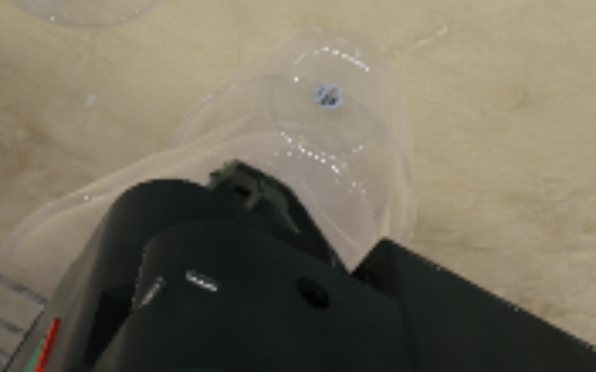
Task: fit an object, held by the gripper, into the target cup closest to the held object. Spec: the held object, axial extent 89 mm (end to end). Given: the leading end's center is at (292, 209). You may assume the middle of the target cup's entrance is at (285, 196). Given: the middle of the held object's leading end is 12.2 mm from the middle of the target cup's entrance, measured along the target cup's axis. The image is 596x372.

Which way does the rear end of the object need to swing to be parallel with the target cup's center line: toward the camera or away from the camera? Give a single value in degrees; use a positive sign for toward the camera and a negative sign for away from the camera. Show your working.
Leading end at (292, 209)
10 mm back along its center line: (281, 222)
If it were straight, that would be at (285, 226)
The difference has a component of 1.6 px toward the camera
At about 2.85 px/mm, that's 1.6 / 2.85 = 0.6 mm
Its rear end leans asin(0.6 / 10) = 3° that way, so its leading end points away from the camera
=> -3
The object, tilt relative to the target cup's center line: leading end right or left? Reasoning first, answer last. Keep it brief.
Leading end at (292, 209)
10 mm back along its center line: (281, 222)
If it were straight, that would be at (285, 226)
The difference has a component of 5.5 px left
At about 3.43 px/mm, that's 5.5 / 3.43 = 1.6 mm
Its rear end leans asin(1.6 / 10) = 9° that way, so its leading end points right
=> right
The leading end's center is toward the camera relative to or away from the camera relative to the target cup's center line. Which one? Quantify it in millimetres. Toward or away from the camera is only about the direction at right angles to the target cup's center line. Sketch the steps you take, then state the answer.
Leading end at (292, 209), target cup at (285, 196)
Gap along the axis ≈ 12.2 mm
Pushed straight in, it lands at (300, 189)
Its miss has a component of 11.8 px toward the camera
Scale that way ≈ 2.66 px/mm
Offset = 11.8 / 2.66 = 4.4 mm
=> toward, 4.4 mm
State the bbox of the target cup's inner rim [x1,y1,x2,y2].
[170, 84, 407, 296]
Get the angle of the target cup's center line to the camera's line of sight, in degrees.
32°
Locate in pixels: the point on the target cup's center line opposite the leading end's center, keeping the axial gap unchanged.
(276, 215)
